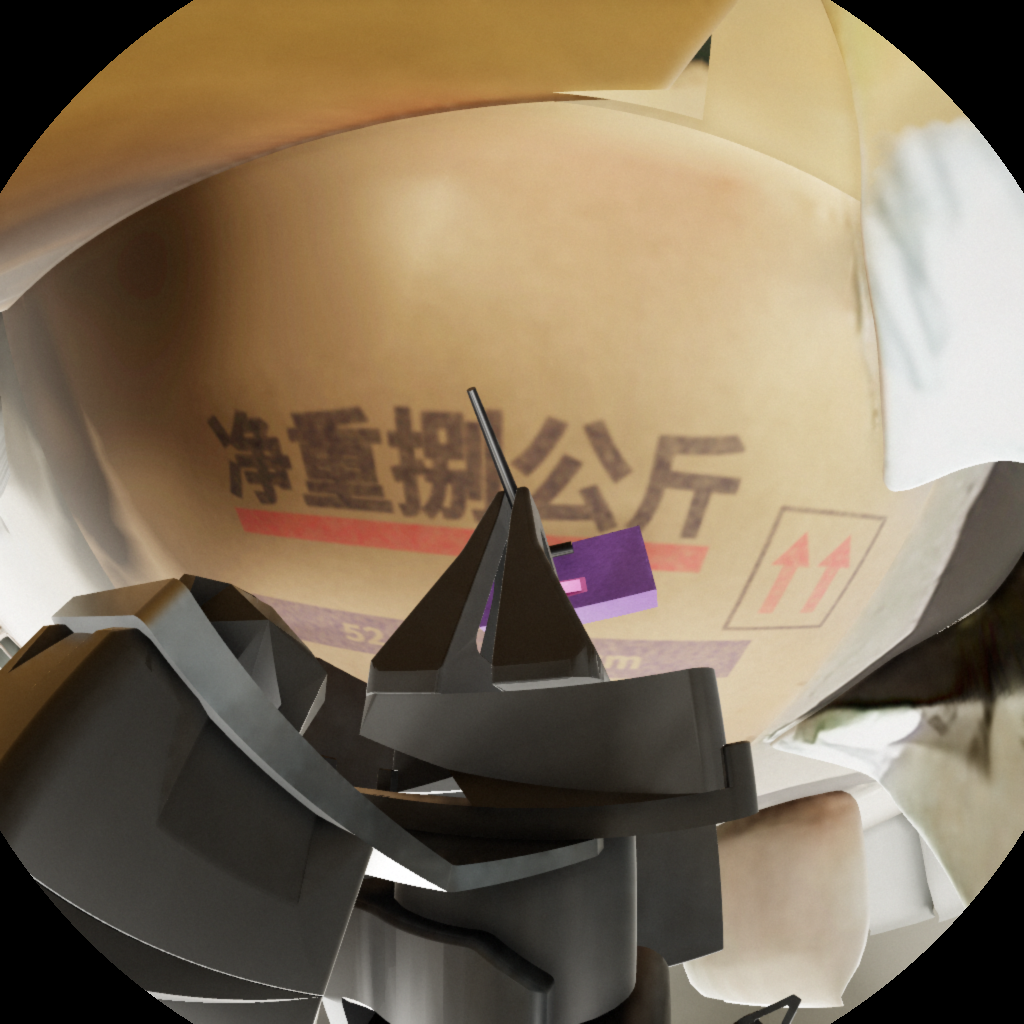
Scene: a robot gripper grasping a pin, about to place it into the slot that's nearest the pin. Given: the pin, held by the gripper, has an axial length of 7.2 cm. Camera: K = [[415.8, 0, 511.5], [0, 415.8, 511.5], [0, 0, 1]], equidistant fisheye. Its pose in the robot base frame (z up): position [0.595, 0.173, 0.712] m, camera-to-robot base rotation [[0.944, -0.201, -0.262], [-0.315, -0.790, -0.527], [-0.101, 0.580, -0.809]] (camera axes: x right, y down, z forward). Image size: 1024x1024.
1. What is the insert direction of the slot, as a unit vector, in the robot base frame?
[0.00, -0.93, -0.36]

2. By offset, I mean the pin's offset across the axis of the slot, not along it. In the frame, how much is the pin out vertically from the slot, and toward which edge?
3.8 mm, toward the top edge

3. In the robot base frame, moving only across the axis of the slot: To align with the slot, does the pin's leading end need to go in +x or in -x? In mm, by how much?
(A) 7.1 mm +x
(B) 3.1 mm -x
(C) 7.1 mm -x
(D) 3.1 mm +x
B

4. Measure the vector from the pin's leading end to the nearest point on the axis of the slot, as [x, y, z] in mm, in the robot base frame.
[-3.1, -1.3, 3.5]

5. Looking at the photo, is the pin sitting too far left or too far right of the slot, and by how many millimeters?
Too far right, 3.0 mm

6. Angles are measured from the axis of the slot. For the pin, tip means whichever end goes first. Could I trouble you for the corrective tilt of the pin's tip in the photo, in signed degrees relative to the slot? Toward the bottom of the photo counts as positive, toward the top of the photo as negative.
-16°
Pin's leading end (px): (538, 559)
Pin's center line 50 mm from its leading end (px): (496, 452)
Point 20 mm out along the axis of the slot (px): (534, 573)
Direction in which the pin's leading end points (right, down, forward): [0.30, 0.74, 0.61]
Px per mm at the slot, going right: 2.3
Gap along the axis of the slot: 24.6 mm
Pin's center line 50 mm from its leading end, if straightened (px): (490, 482)
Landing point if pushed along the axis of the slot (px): (554, 583)
